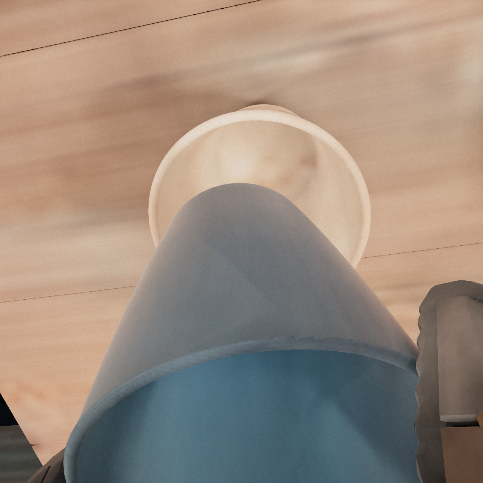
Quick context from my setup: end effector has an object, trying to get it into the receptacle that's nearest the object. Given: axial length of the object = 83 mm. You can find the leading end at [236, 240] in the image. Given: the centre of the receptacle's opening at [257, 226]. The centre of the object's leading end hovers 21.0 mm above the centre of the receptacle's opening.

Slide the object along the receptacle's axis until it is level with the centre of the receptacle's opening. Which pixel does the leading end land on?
[241, 216]
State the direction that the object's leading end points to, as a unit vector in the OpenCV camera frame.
[-0.09, -0.59, 0.80]
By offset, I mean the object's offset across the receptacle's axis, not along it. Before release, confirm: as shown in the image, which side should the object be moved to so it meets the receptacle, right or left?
Right
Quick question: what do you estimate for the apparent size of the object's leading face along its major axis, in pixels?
135 px
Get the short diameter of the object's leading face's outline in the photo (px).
109 px
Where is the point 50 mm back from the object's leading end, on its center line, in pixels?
[252, 351]
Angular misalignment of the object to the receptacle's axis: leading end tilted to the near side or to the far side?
Near side
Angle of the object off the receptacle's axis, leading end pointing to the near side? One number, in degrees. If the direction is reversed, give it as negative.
7.4
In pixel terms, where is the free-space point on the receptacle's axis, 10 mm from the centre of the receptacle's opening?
[256, 237]
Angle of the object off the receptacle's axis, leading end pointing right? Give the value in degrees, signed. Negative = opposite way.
-10.8
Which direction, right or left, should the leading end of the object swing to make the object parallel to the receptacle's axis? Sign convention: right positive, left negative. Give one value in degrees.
10.8
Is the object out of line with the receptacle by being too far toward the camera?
Yes
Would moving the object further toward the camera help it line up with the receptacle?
No
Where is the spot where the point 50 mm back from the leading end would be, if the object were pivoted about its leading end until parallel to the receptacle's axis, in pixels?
[219, 330]
